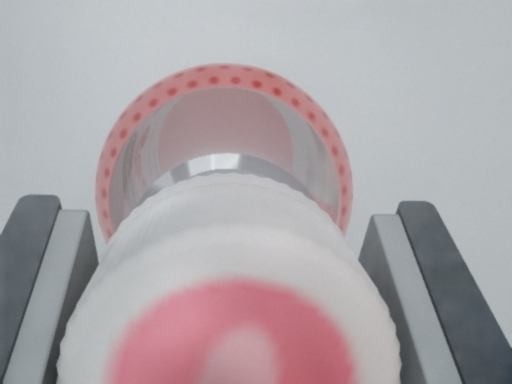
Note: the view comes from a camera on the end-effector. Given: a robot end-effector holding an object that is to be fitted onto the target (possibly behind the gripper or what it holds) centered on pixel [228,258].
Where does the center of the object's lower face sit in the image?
(228, 298)

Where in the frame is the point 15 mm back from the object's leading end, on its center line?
(233, 374)

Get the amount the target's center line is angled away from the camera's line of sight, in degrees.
17°

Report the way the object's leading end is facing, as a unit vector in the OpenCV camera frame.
[-0.08, -0.26, 0.96]

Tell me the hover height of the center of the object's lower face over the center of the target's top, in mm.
15.5 mm

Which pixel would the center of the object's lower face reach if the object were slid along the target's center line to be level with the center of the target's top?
(227, 259)

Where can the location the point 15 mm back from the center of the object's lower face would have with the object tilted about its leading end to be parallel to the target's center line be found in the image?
(231, 360)

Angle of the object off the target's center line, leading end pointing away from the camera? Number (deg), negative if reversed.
-5

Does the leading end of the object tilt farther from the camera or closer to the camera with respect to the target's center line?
closer

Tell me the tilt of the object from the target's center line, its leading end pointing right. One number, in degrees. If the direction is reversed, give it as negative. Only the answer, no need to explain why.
0

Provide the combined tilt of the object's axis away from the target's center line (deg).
5°
